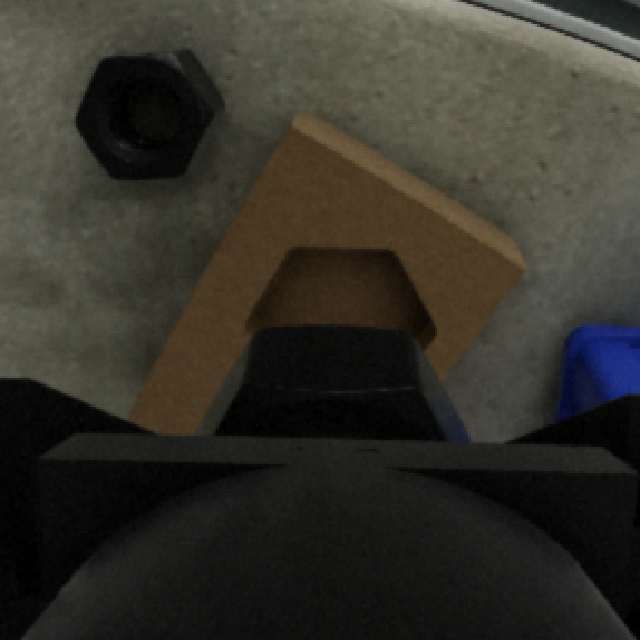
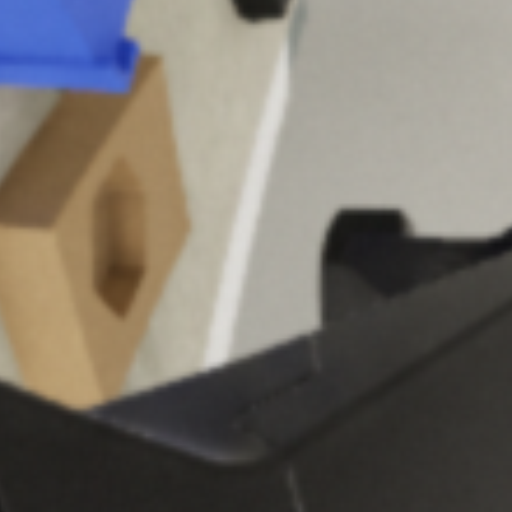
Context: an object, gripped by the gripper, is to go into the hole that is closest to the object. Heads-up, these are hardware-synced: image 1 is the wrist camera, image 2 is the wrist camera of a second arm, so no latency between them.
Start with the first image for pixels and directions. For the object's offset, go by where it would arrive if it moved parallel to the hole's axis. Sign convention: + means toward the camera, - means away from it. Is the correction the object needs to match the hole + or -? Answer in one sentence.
The correction is -.
